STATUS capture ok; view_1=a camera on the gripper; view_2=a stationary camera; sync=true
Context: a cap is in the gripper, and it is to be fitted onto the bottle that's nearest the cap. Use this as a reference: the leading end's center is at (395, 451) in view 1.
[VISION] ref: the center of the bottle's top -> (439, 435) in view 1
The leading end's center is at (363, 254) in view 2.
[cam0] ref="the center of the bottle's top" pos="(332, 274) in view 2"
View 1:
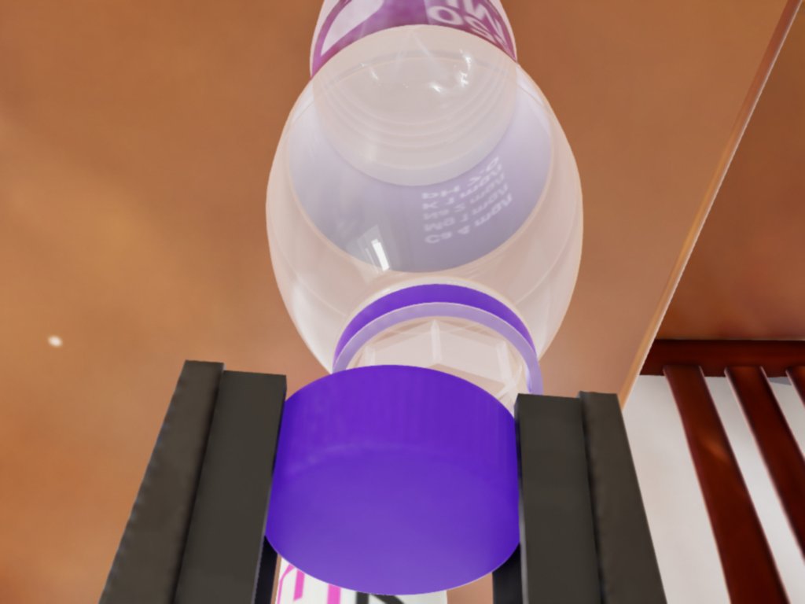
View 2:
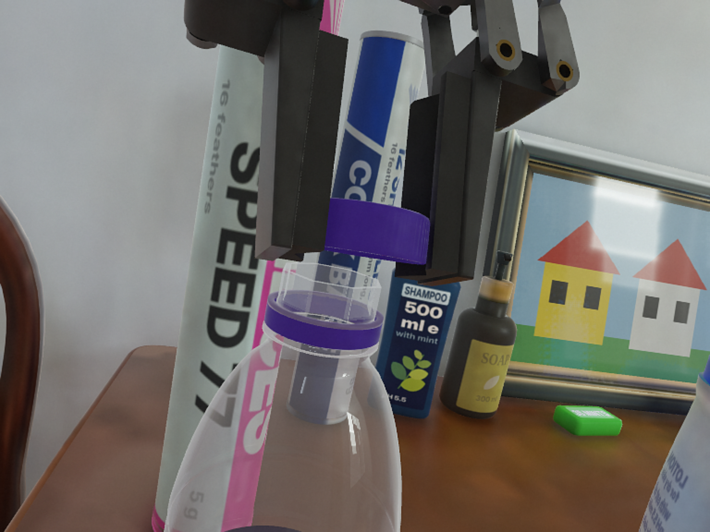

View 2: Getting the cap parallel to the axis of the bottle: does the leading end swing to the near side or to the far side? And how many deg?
far side, 10.3°
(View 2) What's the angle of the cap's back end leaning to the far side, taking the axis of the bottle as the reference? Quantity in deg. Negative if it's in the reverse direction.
10.3
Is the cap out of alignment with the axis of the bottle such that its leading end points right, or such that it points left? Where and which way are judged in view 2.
right
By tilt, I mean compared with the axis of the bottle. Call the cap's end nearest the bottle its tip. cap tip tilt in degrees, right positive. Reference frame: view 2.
2.0
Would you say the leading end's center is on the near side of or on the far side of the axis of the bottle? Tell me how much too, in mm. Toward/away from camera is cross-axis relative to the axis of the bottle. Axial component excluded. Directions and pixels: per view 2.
near side, 0.6 mm
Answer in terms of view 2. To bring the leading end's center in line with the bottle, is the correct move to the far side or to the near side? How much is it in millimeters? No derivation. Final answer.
far side, 0.6 mm
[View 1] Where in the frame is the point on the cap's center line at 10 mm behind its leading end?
(392, 518)
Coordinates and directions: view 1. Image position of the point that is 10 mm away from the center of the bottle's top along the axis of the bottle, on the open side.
(442, 487)
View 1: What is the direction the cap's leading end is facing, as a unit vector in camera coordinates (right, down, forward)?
[0.03, -0.67, 0.74]
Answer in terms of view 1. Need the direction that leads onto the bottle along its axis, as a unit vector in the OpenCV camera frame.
[-0.01, -0.53, 0.85]
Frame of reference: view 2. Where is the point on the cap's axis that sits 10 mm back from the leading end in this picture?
(369, 216)
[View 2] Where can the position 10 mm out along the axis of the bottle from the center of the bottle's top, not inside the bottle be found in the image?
(339, 237)
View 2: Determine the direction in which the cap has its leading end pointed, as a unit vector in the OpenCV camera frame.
[-0.16, 0.99, -0.01]
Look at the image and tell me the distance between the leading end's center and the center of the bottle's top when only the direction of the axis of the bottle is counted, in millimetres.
6.9 mm
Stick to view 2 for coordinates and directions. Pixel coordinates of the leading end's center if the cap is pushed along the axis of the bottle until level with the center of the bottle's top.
(358, 280)
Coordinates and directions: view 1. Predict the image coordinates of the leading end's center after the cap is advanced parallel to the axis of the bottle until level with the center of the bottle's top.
(395, 416)
